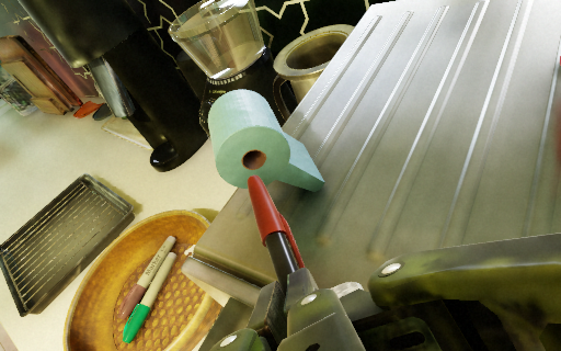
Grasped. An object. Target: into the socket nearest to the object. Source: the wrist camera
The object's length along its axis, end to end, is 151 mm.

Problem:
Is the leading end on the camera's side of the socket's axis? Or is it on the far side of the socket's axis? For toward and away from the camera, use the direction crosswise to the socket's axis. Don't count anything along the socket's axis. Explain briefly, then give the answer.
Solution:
Leading end at (253, 179), socket at (254, 159)
Gap along the axis ≈ 12.8 mm
Pushed straight in, it lands at (248, 164)
Its miss has a component of 2.7 px away from the camera
Scale that way ≈ 1.57 px/mm
Offset = 2.7 / 1.57 = 1.7 mm
Answer: far side
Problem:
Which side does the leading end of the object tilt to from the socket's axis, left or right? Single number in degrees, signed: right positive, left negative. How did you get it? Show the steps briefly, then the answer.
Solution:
Leading end at (253, 179)
50 mm back along its center line: (285, 266)
If it were straight, that would be at (279, 262)
The difference has a component of 4.2 px right
At about 2.67 px/mm, that's 4.2 / 2.67 = 1.6 mm
Its tail end leans asin(1.6 / 50) = 2° that way, so its leading end points left
Answer: -2
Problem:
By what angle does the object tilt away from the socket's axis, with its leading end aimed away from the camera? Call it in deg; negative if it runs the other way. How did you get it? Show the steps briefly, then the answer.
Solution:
If it were straight, the object would be seen about 40° from end-on
It's seen about 44° from end-on
Its tail end leans 44 - 40 = 4° away from the camera, so its leading end points towards the camera
Answer: -4
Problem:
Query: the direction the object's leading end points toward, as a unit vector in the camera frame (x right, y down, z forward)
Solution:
[-0.29, -0.65, 0.70]
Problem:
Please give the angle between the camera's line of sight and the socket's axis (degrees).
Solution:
37°
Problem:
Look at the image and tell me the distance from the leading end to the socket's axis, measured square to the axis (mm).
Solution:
3.7 mm
